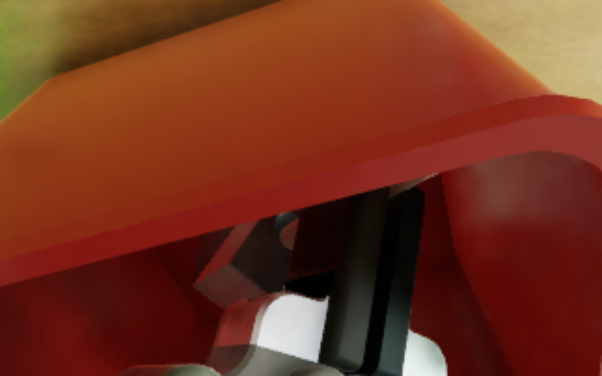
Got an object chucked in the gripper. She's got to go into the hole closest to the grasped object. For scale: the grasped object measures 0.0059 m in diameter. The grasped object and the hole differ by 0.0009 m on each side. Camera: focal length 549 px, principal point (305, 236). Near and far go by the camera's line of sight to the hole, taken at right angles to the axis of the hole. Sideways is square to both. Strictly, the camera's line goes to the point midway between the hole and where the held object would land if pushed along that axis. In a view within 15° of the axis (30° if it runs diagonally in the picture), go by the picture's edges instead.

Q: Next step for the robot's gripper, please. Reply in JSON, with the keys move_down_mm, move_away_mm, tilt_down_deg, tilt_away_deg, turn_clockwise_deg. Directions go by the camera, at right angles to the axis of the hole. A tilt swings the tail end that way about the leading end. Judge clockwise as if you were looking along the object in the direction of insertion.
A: {"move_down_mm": -2.5, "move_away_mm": 3.1, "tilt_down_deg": 0, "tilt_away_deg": -11, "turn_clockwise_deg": 0}
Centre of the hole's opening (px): (288, 227)
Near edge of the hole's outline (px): (276, 234)
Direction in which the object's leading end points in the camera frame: [-0.55, 0.31, 0.77]
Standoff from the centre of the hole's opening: 2.2 mm
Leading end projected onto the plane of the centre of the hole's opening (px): (284, 241)
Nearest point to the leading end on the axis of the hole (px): (292, 224)
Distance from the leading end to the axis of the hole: 4.0 mm
